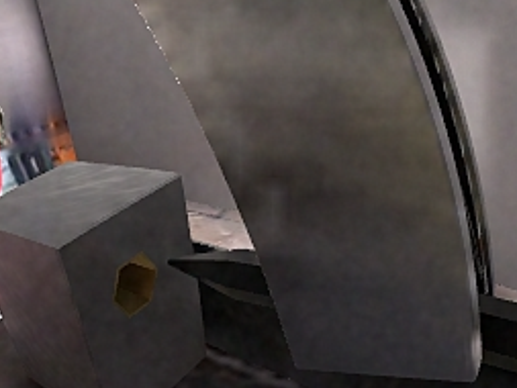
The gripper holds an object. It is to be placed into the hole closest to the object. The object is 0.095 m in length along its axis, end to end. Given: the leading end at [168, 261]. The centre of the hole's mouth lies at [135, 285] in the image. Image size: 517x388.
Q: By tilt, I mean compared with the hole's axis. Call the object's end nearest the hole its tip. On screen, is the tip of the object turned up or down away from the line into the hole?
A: down
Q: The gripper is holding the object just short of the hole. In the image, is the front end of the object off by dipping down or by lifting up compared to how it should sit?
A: down
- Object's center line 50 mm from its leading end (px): [480, 327]
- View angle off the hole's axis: 49 deg
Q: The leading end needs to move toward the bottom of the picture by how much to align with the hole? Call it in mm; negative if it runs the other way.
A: 5.6
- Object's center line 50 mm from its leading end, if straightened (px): [468, 369]
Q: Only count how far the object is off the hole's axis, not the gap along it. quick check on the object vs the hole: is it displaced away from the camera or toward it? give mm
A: away from the camera, 2.4 mm
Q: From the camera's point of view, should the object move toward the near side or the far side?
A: Toward the near side.
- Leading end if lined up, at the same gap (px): [149, 290]
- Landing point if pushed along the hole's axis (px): [154, 257]
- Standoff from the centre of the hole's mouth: 3.3 mm
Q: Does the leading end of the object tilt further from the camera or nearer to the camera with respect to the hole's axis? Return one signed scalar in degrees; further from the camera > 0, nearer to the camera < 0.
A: 2
